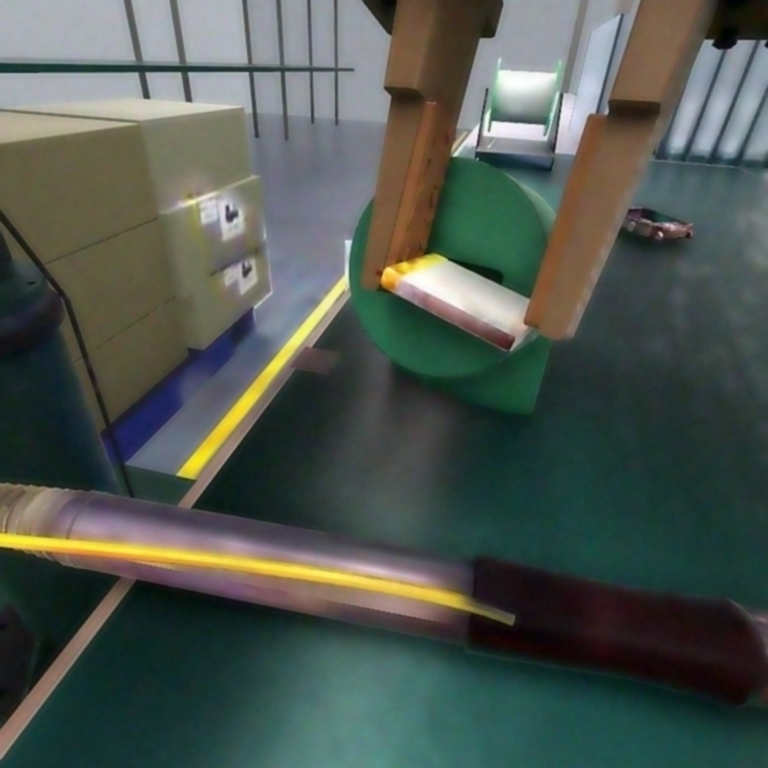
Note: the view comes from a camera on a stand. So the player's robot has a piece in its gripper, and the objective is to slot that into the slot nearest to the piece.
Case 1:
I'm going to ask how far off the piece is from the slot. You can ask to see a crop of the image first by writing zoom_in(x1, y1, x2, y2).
zoom_in(298, 90, 768, 560)
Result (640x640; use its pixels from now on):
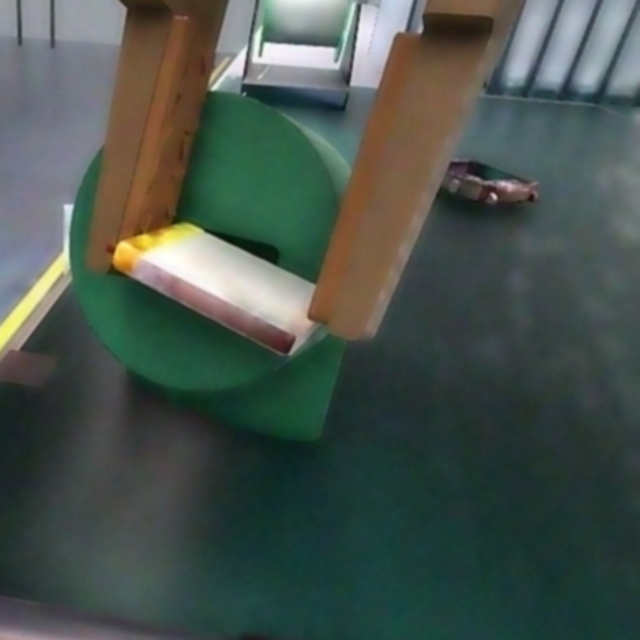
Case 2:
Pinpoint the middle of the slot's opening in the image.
(189, 249)
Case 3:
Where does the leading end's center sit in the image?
(255, 266)
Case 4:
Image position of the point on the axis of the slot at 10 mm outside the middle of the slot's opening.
(163, 250)
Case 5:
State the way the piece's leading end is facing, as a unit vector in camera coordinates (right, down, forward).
[0.52, -0.40, 0.76]
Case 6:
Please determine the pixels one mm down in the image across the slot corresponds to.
6.2
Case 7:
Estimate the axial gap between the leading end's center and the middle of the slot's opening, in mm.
2
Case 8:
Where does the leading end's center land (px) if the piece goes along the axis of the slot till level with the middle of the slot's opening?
(260, 266)
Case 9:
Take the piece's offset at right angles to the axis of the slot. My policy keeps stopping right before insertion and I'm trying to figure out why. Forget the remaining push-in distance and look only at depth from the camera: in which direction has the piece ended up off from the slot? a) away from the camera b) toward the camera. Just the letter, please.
b
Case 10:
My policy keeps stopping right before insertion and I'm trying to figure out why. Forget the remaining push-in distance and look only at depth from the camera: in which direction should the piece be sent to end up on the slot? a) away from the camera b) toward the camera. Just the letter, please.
a
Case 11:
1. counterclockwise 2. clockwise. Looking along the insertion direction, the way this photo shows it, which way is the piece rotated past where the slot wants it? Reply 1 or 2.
2
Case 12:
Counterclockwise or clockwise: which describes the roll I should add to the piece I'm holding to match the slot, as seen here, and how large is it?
Counterclockwise, 12°.
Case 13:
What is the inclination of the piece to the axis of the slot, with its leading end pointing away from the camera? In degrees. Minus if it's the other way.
-3
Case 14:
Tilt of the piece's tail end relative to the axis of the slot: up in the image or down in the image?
Down
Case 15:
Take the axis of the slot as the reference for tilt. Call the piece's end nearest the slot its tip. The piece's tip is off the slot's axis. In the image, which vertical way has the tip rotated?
Up
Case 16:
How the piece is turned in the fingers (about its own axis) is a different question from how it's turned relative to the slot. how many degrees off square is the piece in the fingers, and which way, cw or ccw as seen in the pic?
12° cw
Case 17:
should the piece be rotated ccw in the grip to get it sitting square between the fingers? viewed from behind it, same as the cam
yes
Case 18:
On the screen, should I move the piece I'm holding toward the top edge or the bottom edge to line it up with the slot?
top
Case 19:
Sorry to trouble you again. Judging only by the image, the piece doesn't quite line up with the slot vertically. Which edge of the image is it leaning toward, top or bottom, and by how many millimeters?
Bottom, 3 mm
